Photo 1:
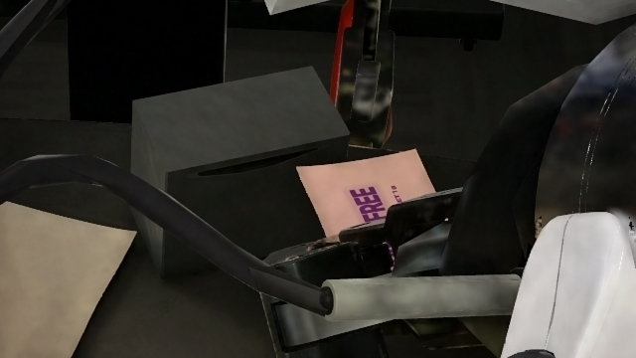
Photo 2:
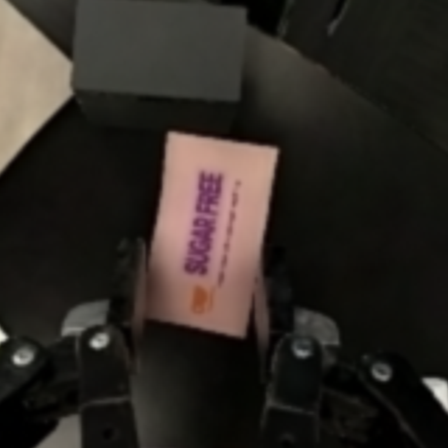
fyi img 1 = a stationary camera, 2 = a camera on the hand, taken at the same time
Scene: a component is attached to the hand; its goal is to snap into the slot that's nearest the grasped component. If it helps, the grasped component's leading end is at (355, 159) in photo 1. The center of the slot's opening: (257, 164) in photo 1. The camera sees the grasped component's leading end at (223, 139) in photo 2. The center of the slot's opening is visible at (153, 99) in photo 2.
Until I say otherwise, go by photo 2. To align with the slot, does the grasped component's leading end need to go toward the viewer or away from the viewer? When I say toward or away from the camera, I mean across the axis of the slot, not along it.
Away
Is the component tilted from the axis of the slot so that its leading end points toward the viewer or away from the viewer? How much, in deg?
Toward, 1 degree
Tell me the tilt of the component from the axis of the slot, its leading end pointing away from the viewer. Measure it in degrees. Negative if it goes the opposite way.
-1
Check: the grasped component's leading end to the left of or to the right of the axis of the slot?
Right
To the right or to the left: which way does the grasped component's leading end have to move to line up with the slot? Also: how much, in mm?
Left, 23.7 mm
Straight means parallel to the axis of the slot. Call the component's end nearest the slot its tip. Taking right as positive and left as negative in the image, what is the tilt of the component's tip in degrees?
4°
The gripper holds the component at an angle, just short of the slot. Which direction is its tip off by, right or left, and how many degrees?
Right, 4 degrees
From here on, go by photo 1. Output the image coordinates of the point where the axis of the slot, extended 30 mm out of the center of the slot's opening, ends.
(295, 237)
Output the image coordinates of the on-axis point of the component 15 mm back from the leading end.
(372, 196)
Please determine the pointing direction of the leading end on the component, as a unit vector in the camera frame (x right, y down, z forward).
[-0.29, -0.69, 0.66]
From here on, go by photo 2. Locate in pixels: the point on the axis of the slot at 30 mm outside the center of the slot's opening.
(146, 188)
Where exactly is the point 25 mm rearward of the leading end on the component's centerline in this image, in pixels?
(210, 216)
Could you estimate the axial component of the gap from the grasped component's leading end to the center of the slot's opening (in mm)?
13.6 mm
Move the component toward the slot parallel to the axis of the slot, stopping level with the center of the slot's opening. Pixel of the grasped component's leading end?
(226, 97)
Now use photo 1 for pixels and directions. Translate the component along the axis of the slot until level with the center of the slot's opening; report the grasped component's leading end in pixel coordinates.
(338, 127)
